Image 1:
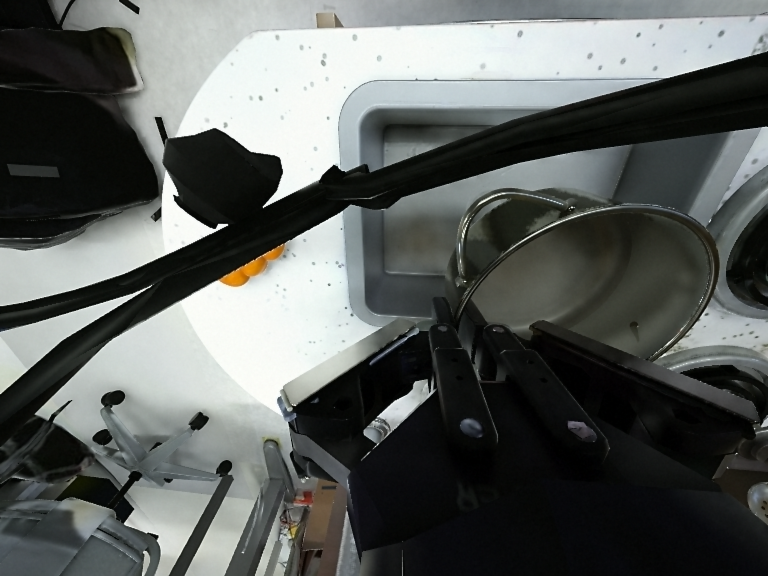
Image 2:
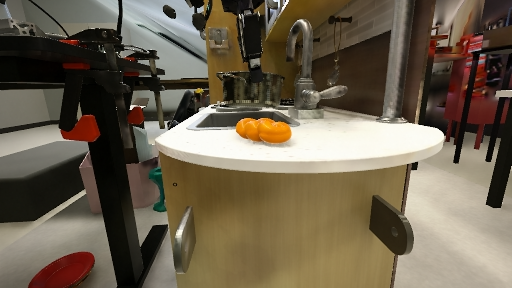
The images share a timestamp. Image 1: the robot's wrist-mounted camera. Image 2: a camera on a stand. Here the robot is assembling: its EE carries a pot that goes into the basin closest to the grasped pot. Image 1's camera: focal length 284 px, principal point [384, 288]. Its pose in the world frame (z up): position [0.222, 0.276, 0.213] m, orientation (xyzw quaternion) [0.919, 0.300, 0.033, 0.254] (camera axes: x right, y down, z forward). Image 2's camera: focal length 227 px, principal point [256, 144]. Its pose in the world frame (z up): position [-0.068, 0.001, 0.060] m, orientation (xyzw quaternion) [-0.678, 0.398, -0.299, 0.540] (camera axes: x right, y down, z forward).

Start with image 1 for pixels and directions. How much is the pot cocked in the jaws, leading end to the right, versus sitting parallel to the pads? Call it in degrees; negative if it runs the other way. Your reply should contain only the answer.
-4
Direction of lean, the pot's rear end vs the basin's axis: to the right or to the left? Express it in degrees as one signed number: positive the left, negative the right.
-6
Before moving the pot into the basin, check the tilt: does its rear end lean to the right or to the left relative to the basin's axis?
right
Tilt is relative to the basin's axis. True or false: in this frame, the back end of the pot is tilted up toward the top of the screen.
False
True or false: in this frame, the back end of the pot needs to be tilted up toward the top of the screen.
True
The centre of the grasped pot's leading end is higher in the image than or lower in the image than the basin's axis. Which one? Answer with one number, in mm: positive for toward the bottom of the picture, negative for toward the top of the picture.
18.3
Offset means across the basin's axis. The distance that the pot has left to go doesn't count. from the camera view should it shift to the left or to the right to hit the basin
to the left
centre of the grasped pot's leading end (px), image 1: [524, 268]
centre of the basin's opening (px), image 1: [512, 234]
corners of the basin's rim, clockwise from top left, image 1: [357, 107], [748, 106], [629, 329], [364, 315]
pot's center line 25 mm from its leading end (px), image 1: [541, 287]
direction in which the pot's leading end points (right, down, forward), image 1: [-0.02, -0.55, 0.83]
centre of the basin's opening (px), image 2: [243, 117]
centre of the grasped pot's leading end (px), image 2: [251, 107]
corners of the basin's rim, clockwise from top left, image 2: [193, 127], [210, 113], [273, 111], [294, 124]
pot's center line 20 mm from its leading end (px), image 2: [251, 97]
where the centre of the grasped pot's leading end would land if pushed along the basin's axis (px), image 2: [251, 116]
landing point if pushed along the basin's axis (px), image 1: [516, 257]
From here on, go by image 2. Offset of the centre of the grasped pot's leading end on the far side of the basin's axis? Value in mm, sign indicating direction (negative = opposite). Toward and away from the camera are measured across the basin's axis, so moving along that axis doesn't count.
7.4
